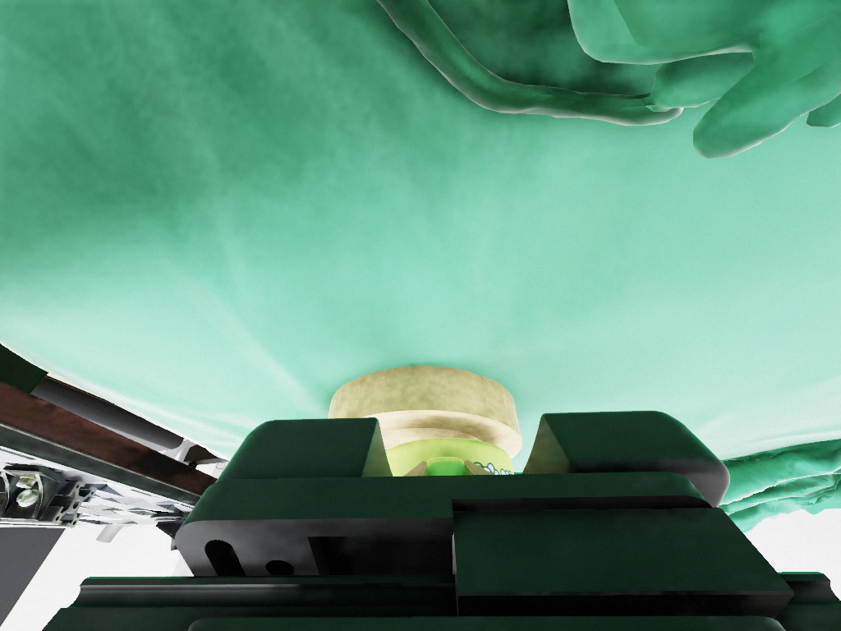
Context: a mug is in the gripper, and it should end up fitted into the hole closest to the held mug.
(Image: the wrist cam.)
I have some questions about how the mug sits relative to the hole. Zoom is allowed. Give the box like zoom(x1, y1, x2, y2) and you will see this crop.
zoom(330, 290, 640, 600)
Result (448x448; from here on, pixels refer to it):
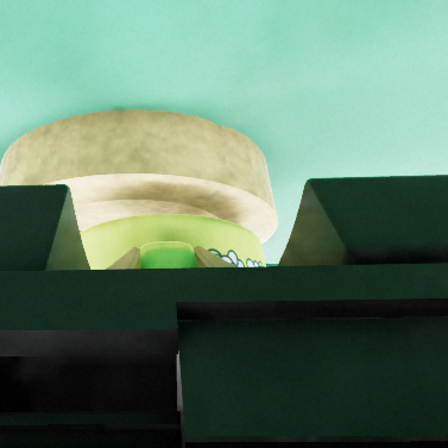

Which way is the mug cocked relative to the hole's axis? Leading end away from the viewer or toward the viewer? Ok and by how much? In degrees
0 degrees

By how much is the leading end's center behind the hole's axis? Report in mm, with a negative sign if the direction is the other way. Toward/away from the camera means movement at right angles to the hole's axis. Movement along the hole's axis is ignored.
-21.6
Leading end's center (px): (163, 246)
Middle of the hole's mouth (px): (133, 234)
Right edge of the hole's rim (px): (225, 233)
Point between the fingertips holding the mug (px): (163, 258)
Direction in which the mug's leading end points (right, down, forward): [0.00, -0.75, 0.66]
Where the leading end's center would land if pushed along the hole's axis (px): (162, 218)
